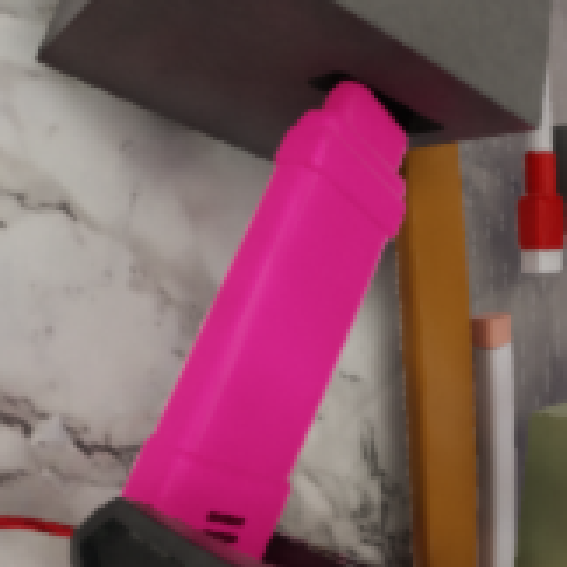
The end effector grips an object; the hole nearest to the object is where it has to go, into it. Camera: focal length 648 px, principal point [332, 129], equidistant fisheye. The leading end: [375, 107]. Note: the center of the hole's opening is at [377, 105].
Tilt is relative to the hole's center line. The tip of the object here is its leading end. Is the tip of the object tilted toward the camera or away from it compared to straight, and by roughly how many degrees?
Away from the camera, 7°

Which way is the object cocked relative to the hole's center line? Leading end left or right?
Right

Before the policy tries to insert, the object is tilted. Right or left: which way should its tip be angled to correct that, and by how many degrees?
Left, 10 degrees

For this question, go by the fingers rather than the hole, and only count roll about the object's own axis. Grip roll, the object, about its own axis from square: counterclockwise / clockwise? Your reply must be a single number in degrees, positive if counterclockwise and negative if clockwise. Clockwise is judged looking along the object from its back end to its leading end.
2

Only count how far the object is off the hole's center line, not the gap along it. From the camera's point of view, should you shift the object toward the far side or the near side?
The far side

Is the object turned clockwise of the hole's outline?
Yes.

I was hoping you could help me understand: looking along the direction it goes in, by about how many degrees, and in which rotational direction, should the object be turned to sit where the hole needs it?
13° counterclockwise
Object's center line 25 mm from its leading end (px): [322, 232]
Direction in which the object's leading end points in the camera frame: [0.37, -0.83, 0.41]
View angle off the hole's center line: 69°
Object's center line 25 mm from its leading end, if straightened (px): [346, 243]
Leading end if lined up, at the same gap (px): [376, 114]
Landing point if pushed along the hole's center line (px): [377, 99]
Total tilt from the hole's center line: 12°
